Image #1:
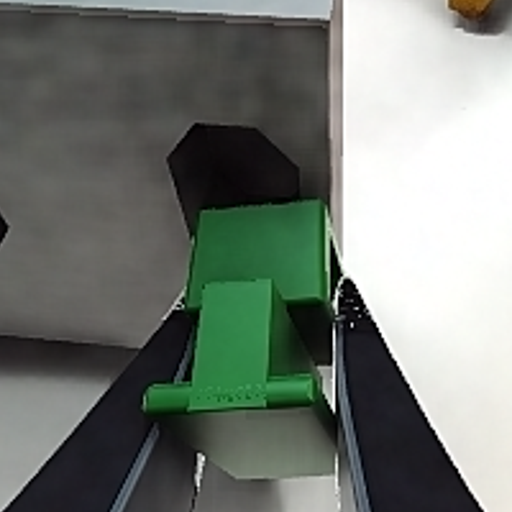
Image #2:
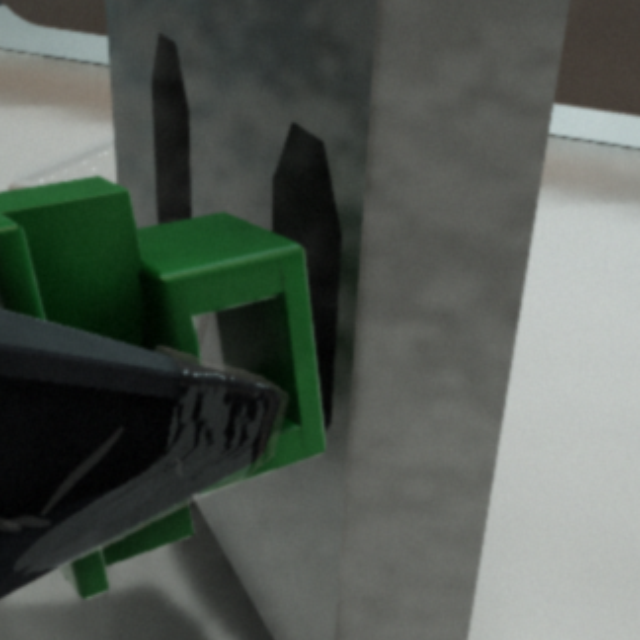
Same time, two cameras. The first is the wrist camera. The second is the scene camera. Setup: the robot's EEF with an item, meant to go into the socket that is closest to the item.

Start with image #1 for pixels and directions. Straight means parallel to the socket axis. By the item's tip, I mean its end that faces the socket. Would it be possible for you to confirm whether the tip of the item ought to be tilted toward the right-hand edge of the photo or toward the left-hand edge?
It ought to be tilted toward the right-hand edge.

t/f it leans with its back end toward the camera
false

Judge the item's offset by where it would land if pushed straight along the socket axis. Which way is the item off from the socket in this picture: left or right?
right

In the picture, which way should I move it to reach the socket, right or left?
left

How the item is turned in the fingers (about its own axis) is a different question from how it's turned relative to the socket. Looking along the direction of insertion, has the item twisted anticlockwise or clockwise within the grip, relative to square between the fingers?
anticlockwise
